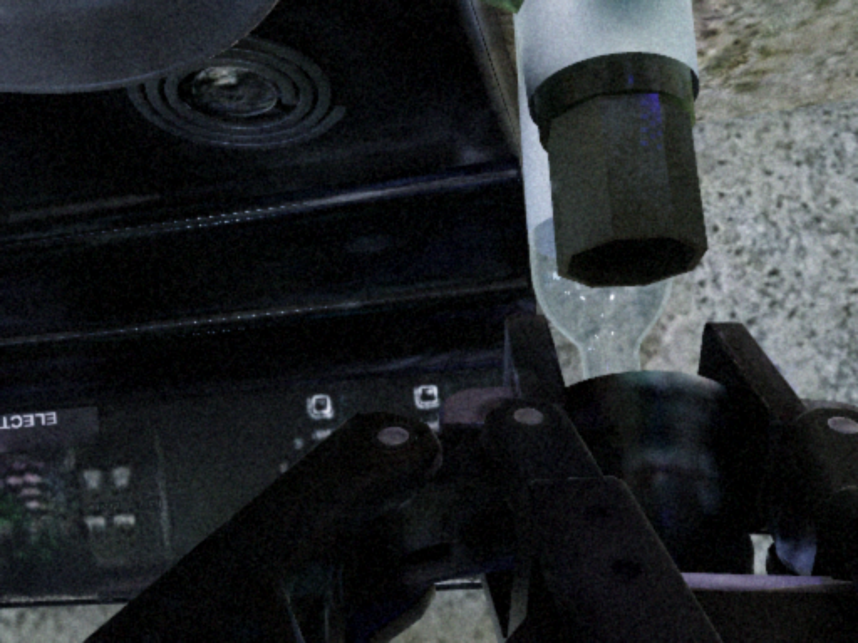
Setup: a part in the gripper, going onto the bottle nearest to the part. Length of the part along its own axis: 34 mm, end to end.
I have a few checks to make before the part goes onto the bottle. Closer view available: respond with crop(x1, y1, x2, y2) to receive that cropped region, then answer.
crop(398, 183, 858, 643)
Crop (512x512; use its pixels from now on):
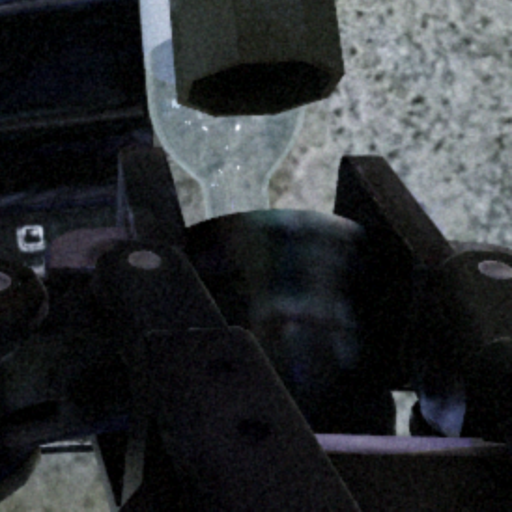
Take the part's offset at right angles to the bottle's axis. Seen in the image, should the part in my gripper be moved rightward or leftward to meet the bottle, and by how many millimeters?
Rightward, 1.4 mm
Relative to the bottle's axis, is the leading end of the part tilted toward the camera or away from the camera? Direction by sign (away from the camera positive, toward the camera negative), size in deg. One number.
10
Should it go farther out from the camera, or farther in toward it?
Farther in toward the camera, 6.1 mm.
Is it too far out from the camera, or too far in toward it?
Too far out from the camera, 6.1 mm.
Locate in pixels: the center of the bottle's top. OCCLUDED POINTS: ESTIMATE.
(258, 89)
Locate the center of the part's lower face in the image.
(266, 250)
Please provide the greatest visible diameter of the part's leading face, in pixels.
209
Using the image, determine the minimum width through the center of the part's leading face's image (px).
77
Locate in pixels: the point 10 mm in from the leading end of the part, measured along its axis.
(271, 313)
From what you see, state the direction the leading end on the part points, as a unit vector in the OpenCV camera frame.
[0.02, -0.89, 0.46]
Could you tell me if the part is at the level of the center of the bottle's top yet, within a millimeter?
No
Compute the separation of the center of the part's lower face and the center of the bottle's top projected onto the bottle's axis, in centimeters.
2.39
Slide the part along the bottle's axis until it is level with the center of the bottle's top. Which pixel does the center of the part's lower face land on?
(250, 103)
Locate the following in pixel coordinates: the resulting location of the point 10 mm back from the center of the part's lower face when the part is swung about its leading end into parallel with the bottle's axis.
(273, 316)
